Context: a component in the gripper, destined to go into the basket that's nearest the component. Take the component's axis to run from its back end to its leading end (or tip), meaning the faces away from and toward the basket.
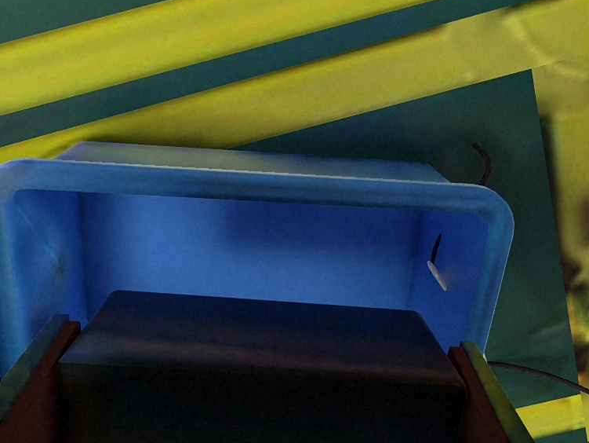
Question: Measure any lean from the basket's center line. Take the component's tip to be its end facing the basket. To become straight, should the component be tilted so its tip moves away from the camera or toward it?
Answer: It should be tilted so its tip moves toward the camera.

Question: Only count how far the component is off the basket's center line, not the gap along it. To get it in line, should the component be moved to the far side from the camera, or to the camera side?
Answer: To the far side from the camera, 3.5 mm.

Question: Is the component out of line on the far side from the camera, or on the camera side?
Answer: On the camera side, 3.5 mm.

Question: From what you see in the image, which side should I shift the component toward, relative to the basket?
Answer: The left
